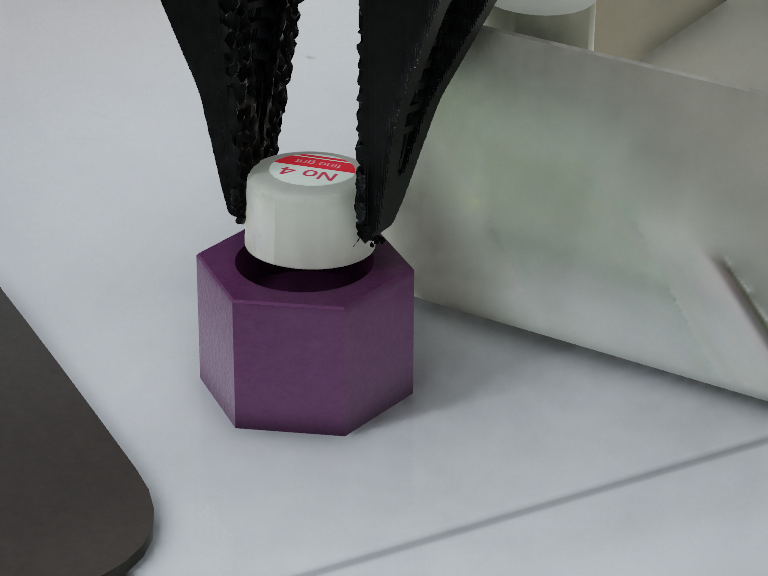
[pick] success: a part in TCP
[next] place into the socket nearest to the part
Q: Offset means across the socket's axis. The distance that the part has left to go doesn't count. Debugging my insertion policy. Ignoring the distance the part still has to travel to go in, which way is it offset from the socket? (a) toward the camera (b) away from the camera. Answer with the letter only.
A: b

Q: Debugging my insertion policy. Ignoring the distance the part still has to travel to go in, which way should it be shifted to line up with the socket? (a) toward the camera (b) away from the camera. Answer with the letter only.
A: a

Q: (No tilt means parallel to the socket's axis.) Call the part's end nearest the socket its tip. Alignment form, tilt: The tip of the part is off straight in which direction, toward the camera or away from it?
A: The tip is off straight by 3° toward the camera.

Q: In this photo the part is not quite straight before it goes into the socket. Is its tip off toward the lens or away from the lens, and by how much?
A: Toward the lens, 3°

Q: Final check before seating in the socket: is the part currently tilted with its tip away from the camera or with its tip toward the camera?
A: It is tilted with its tip 3° toward the camera.

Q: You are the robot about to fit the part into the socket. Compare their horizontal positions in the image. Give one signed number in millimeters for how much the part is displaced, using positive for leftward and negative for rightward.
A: -1 mm

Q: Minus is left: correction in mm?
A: -1 mm
